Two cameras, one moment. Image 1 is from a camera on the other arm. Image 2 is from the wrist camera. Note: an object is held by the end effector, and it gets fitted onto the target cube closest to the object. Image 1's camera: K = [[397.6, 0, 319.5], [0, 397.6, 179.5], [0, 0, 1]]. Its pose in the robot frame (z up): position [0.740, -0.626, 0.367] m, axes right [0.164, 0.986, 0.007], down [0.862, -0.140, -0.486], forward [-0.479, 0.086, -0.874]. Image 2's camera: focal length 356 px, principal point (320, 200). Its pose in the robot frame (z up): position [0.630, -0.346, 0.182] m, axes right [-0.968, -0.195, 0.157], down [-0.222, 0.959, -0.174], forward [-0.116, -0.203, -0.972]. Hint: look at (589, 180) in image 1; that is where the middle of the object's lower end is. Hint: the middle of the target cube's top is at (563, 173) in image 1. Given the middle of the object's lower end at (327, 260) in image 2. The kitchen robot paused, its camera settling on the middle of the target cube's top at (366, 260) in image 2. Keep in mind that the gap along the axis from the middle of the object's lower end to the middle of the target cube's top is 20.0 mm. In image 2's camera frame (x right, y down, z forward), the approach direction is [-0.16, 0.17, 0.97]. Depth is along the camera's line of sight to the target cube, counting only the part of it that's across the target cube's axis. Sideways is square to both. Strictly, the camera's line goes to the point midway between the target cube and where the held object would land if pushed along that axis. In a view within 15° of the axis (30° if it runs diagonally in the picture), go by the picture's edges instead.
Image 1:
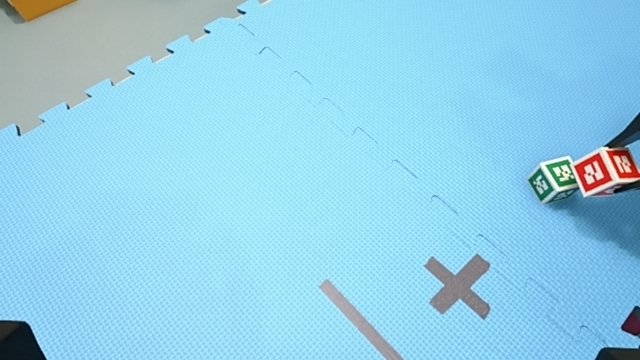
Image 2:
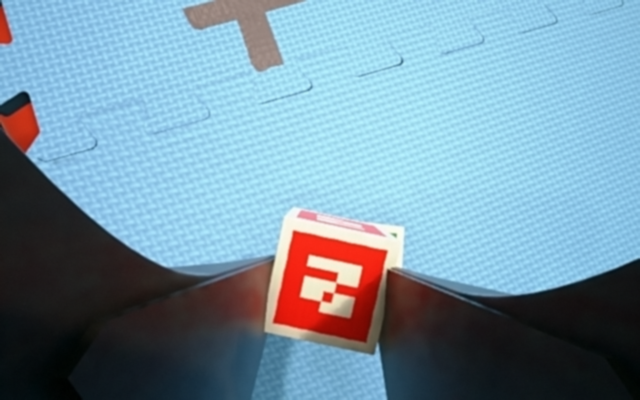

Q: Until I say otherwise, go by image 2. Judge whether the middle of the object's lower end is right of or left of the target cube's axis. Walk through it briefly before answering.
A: Leading end at (327, 260), target cube at (366, 260)
Gap along the axis ≈ 20.0 mm
Pushed straight on, it lands at (319, 260)
Its miss has a component of 47.1 px left
Scale that way ≈ 2.3 px/mm
Offset = 47.1 / 2.3 = 20.5 mm
Answer: left
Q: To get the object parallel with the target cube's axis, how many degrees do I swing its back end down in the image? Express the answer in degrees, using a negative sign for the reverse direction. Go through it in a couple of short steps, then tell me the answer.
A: Leading end at (327, 260)
30 mm back along its center line: (329, 284)
If it were straight, that would be at (346, 259)
The difference has a component of 24.9 px down in the image
At about 3.6 px/mm, that's 24.9 / 3.6 = 6.9 mm
Its back end leans asin(6.9 / 30) = 13° that way, so its leading end points up in the image
Answer: -13
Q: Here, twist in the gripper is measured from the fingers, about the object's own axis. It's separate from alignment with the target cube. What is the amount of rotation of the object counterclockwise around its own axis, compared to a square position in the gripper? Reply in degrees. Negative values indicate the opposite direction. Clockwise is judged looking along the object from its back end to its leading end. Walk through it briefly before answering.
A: Across its leading end, its midline runs from (283, 250) to (370, 269)
Square in the fingers, that would run from (282, 256) to (371, 263)
So it's rolled about 8° clockwise
Answer: -8
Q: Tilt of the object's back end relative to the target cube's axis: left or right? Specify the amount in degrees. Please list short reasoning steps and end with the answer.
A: Leading end at (327, 260)
30 mm back along its center line: (329, 284)
If it were straight, that would be at (346, 259)
The difference has a component of 15.8 px left
At about 3.46 px/mm, that's 15.8 / 3.46 = 4.6 mm
Its back end leans asin(4.6 / 30) = 9° that way, so its leading end points right
Answer: left, 9°
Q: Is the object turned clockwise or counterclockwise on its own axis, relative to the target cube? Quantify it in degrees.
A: clockwise, 6°
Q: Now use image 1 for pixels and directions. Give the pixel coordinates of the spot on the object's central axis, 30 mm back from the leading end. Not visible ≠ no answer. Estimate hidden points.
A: (620, 165)
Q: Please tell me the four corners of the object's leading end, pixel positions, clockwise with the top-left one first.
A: (569, 164), (595, 164), (610, 196), (583, 197)
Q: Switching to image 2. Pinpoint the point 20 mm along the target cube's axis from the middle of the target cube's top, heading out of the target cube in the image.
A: (381, 260)
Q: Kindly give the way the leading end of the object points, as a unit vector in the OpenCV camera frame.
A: [0.00, -0.06, 1.00]
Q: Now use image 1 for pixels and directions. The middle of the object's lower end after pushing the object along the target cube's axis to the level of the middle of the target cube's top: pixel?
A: (577, 190)
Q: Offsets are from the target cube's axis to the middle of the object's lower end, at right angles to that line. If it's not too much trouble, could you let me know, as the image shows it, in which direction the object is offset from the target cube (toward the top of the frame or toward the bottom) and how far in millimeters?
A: Toward the bottom of the frame, 19.7 mm
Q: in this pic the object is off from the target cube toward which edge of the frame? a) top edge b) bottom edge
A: b
